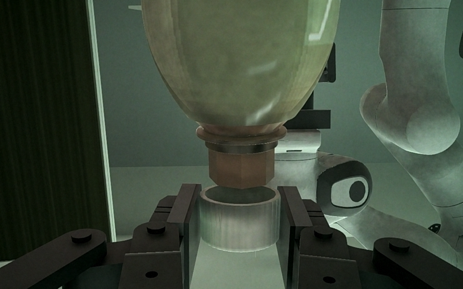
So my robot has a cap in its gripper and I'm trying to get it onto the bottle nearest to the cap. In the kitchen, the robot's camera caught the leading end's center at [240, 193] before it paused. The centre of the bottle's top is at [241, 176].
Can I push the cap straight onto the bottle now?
Not yet. Swing the cap's back end 6° to the far side, pivoting on its leading end. Move the cap 7 mm to the far side. Then push it straight on.
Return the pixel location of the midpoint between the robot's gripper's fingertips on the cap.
[238, 216]
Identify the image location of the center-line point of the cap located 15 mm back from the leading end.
[240, 233]
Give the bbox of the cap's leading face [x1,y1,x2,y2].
[199, 182, 281, 205]
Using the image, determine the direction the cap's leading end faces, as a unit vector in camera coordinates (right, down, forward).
[0.00, -0.99, -0.17]
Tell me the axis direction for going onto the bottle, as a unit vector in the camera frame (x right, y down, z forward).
[-0.01, -0.96, -0.28]
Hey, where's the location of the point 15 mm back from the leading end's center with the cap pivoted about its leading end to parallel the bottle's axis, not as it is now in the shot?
[240, 231]
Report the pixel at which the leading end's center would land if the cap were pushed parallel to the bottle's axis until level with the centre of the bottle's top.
[240, 183]
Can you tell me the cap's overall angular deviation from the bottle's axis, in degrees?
6°
